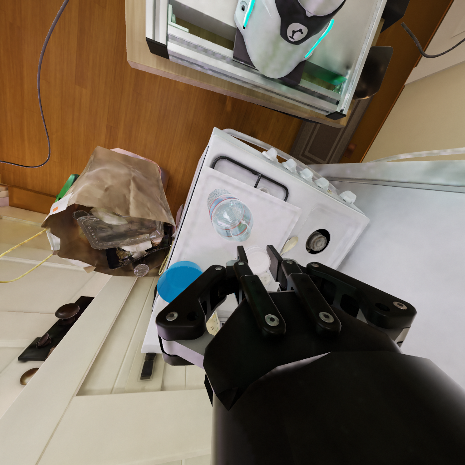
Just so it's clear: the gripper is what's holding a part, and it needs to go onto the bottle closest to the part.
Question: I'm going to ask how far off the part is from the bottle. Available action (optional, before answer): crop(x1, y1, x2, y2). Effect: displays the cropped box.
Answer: crop(190, 180, 290, 280)
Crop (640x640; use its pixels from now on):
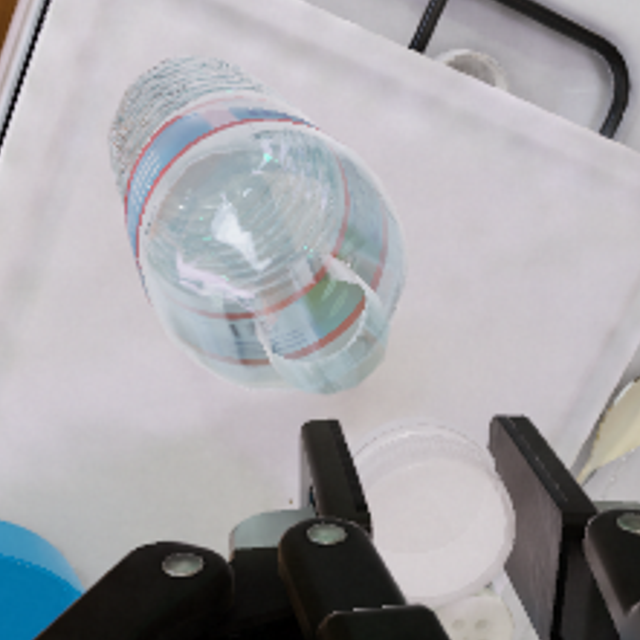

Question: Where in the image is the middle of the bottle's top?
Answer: (330, 339)

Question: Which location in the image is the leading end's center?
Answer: (414, 492)

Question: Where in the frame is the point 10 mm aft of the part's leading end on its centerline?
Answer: (426, 521)

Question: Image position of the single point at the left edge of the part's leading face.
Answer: (331, 495)

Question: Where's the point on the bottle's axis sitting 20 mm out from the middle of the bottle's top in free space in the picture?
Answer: (361, 381)

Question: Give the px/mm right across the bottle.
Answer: 5.0

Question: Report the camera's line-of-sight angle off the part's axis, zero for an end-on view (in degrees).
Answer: 29

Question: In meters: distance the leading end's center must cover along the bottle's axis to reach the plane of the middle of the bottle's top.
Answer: 0.0355 m

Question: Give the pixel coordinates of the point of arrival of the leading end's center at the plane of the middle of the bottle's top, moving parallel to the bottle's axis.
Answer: (354, 401)

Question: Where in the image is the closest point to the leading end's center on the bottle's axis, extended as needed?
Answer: (389, 421)

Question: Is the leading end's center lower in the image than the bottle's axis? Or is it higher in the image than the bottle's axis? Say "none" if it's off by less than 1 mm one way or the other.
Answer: Lower

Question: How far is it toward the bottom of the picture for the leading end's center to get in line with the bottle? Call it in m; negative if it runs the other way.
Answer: -0.0141

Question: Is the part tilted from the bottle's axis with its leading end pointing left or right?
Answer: Right

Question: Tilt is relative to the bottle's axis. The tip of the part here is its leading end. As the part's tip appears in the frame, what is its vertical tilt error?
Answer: Tip tilted down

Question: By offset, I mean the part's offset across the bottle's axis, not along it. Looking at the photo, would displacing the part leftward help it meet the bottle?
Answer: Yes
